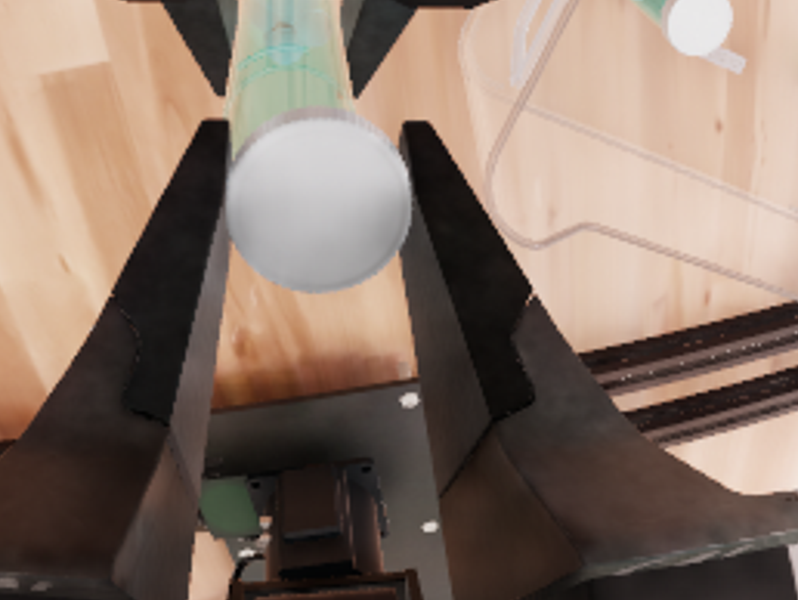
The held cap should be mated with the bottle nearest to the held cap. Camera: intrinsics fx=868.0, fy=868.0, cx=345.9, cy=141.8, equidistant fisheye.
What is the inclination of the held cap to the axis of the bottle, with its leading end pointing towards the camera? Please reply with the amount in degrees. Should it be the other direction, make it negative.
-10
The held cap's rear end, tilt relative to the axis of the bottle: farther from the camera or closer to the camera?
Closer
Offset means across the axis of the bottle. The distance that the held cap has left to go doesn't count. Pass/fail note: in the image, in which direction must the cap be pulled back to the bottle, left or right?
Left
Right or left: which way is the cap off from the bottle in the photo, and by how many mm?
Right, 3.7 mm
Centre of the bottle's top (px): x=289, y=128
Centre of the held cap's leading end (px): x=317, y=193
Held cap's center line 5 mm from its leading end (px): x=318, y=205
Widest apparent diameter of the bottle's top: 136 px
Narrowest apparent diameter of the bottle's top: 121 px
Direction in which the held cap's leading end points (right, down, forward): [-0.06, -0.29, 0.96]
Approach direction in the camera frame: [-0.07, -0.45, 0.89]
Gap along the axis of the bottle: 22.4 mm
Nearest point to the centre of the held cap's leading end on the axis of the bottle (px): x=291, y=197
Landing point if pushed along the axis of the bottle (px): x=311, y=125
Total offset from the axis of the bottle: 3.8 mm
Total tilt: 10 degrees
